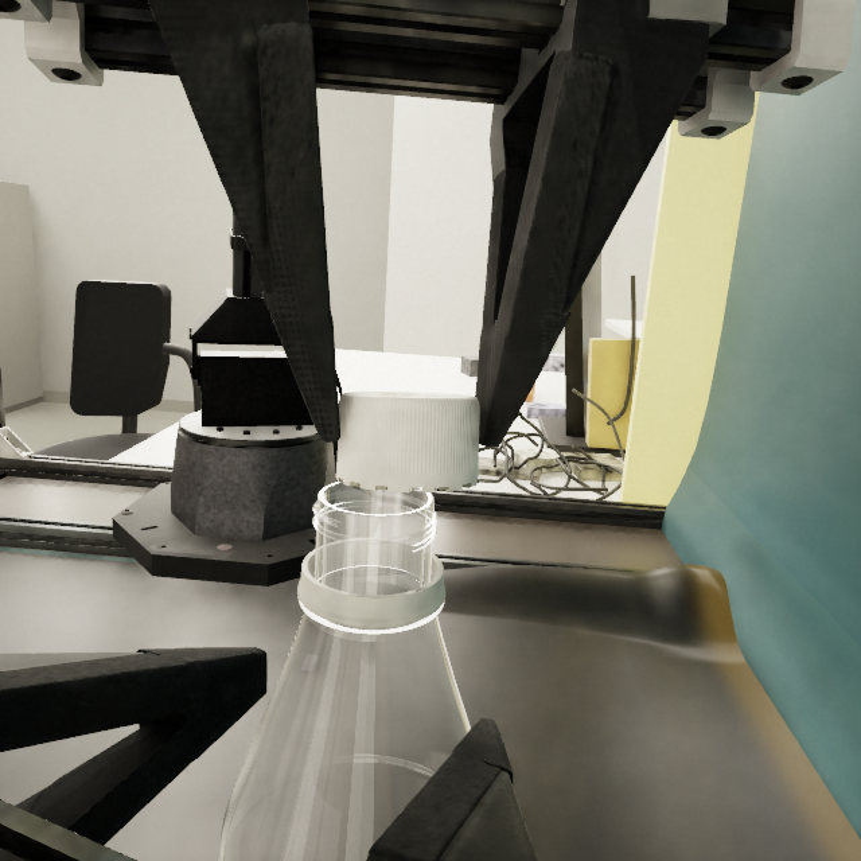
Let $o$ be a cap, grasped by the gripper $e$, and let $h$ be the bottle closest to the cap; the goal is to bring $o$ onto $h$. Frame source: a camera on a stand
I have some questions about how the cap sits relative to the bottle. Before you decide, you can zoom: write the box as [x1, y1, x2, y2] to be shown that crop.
[240, 320, 570, 650]
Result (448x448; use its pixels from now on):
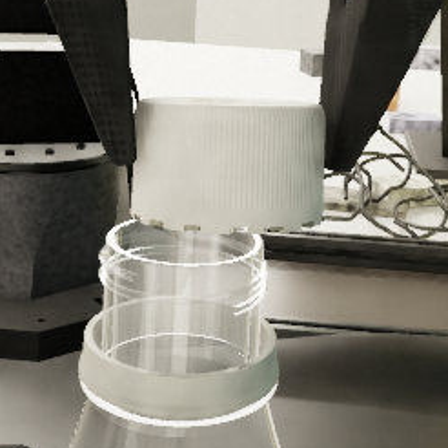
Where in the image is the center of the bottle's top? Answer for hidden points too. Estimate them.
[185, 238]
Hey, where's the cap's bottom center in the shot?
[227, 217]
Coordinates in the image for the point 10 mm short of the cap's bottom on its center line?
[229, 154]
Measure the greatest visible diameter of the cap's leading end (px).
195 px
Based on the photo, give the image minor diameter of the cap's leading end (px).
32 px
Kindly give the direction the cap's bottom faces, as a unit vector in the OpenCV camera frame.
[-0.03, 1.00, 0.09]
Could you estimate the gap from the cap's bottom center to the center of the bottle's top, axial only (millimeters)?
3 mm
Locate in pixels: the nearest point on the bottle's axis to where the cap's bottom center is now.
[186, 222]
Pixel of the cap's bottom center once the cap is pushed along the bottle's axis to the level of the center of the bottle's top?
[226, 232]
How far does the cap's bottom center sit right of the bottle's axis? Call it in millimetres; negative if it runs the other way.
6
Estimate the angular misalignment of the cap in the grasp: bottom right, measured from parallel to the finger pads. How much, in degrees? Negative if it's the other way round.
0
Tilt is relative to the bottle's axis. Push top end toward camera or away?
toward
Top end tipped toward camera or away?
away
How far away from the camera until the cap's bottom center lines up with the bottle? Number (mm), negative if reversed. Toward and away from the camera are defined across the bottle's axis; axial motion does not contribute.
-4
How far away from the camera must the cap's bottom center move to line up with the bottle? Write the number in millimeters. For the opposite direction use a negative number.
-4
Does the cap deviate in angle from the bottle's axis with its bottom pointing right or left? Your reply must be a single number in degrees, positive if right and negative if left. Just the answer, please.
1
